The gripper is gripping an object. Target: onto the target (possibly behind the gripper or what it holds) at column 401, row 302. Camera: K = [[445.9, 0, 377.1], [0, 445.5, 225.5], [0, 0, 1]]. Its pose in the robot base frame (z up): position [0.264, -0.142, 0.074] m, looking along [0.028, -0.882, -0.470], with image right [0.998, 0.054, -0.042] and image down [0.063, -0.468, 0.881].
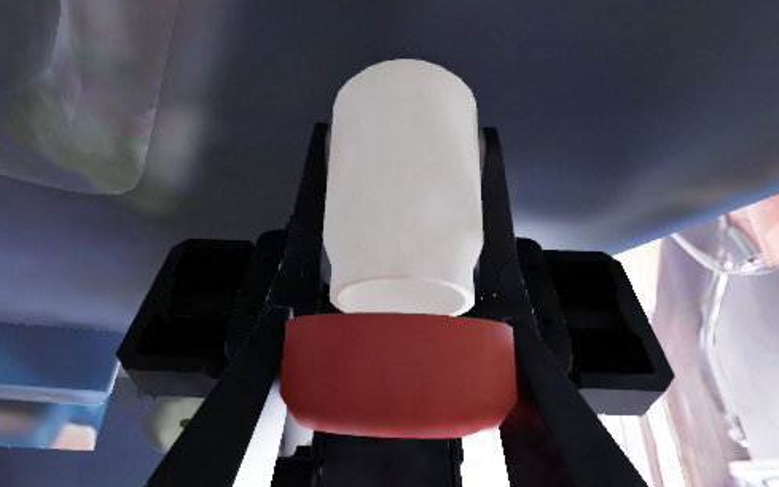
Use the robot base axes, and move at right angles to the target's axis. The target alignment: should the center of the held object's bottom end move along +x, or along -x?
+x
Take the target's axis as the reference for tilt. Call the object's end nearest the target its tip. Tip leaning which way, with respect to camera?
Toward the camera.
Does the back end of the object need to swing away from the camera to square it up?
No
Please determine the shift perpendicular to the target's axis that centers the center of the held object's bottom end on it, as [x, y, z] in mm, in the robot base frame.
[2.3, -17.3, 0.0]
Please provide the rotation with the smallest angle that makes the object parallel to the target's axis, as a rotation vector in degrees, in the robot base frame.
[-9, -1, 0]
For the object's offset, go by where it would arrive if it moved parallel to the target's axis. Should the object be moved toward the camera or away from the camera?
away from the camera
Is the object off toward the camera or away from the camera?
toward the camera
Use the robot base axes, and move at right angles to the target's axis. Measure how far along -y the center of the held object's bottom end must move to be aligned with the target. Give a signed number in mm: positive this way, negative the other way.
+17
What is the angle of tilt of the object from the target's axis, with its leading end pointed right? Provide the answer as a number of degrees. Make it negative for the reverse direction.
0
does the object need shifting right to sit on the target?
yes
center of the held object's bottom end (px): (397, 328)
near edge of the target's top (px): (402, 275)
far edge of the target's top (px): (400, 322)
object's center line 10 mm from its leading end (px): (396, 384)
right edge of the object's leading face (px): (509, 331)
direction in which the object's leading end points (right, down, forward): [0.03, -0.94, 0.33]
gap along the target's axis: 11 mm
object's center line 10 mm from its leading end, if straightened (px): (396, 383)
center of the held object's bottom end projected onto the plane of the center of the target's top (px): (398, 274)
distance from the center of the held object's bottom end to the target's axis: 17 mm
